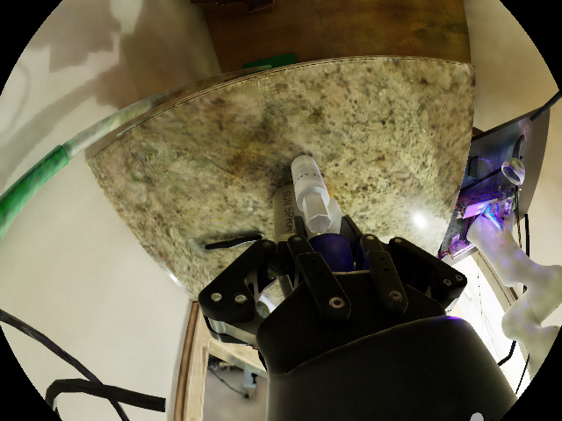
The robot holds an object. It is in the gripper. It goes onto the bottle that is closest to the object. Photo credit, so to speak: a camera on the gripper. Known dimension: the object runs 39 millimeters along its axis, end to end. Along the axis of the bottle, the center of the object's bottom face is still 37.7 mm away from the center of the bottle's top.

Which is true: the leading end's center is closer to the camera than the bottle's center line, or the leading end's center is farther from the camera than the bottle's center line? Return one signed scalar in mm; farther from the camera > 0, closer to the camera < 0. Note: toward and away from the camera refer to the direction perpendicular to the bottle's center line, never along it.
-9.8
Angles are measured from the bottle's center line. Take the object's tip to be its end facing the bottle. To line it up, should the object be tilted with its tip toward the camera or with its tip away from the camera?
Tilt it 4.3° with its tip away from the camera.
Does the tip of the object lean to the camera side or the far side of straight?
It leans to the camera side, by 4.3°.
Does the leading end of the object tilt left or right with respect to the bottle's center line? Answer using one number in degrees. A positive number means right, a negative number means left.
4.3
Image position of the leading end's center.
(326, 248)
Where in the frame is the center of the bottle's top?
(319, 224)
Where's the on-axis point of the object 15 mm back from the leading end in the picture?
(328, 265)
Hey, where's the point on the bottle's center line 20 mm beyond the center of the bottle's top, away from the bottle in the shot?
(323, 239)
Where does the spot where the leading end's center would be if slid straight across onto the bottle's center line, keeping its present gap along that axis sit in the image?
(327, 256)
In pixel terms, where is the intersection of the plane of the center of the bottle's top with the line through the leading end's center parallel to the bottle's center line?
(317, 216)
